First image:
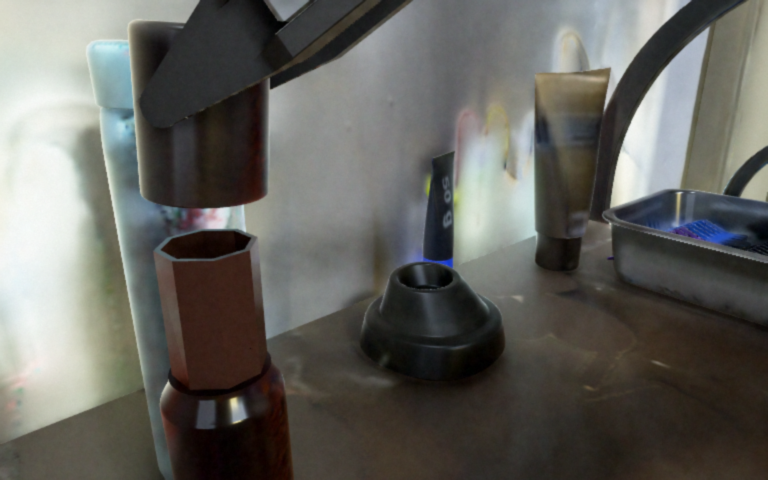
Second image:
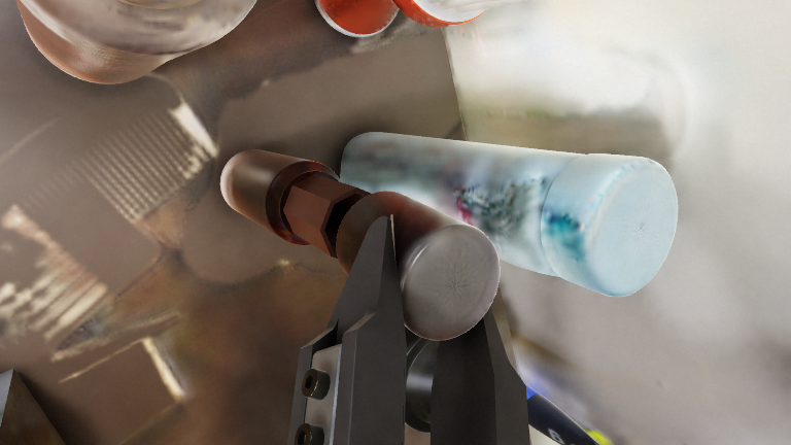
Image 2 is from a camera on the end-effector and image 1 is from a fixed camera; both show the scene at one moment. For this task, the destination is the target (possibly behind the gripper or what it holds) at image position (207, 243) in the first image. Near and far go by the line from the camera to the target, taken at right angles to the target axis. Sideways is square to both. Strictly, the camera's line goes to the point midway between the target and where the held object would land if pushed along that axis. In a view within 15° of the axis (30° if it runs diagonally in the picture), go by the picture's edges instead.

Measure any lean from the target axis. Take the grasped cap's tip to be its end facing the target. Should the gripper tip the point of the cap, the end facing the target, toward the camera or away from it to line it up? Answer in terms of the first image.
Toward the camera
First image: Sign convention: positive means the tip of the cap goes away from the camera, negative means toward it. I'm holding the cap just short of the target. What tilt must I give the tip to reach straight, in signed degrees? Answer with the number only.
-2
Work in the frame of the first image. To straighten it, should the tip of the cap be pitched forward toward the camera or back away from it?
The tip should be pitched forward toward the camera.
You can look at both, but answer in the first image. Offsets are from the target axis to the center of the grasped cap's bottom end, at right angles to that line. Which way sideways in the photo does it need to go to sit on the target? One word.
left
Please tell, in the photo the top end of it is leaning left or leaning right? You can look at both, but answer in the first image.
right
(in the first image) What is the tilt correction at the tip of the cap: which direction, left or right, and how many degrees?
Right, 3°
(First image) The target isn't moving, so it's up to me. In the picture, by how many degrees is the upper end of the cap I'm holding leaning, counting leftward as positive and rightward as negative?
-3°
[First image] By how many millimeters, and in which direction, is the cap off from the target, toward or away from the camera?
2.1 mm away from the camera
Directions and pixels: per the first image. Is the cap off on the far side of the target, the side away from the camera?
Yes
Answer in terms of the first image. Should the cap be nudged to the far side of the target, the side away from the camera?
No
